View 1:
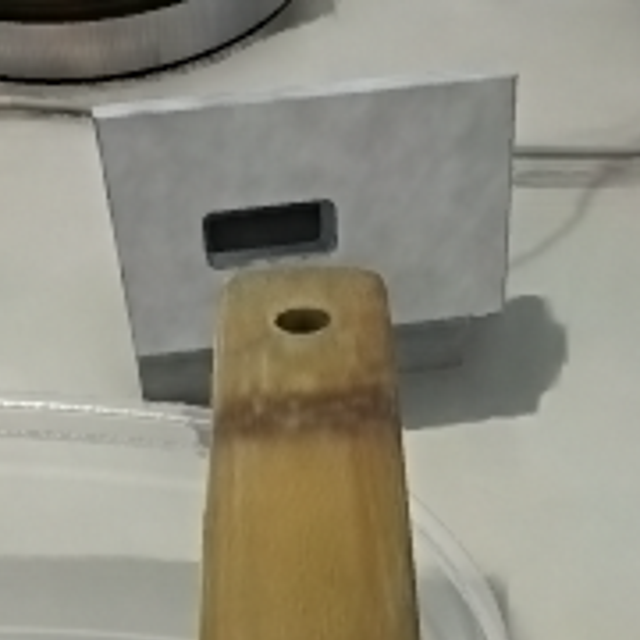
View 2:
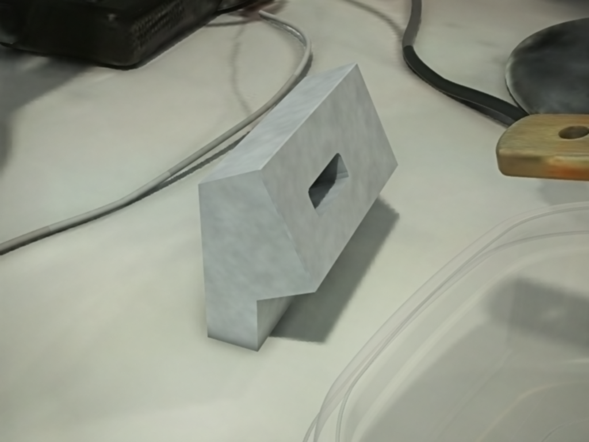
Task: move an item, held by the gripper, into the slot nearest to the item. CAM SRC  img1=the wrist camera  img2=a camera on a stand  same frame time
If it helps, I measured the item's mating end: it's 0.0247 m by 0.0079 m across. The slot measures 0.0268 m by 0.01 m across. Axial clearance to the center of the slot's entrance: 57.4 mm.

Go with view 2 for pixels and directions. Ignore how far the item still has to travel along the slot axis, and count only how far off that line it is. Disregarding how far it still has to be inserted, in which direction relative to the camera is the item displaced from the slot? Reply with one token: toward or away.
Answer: toward

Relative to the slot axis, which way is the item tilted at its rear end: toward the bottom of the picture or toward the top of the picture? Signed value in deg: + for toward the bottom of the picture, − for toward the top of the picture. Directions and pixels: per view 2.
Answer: 14.4

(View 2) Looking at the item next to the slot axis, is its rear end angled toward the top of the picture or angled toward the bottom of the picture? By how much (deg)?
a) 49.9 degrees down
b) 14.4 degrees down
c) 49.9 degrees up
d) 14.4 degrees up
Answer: b

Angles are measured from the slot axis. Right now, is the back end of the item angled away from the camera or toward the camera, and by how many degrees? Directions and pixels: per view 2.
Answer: Toward the camera, 5.2 degrees

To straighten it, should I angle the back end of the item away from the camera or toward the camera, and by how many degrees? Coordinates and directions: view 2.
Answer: Away from the camera, 5.2 degrees
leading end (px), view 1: (302, 288)
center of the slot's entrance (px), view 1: (271, 235)
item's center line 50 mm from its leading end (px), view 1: (305, 473)
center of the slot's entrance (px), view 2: (329, 184)
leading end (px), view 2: (503, 143)
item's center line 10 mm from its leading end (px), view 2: (539, 145)
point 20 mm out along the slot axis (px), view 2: (387, 171)
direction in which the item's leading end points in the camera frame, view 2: [-0.81, -0.10, 0.58]
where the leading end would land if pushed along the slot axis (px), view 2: (322, 183)
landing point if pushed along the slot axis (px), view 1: (252, 223)

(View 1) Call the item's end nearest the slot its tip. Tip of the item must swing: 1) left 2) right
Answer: 1

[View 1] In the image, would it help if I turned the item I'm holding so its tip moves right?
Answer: No

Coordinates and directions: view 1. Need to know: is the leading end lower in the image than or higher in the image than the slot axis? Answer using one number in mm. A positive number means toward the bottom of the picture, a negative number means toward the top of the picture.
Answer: -2.1

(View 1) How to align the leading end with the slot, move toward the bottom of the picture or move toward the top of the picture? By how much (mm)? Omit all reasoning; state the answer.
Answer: down, 2.1 mm
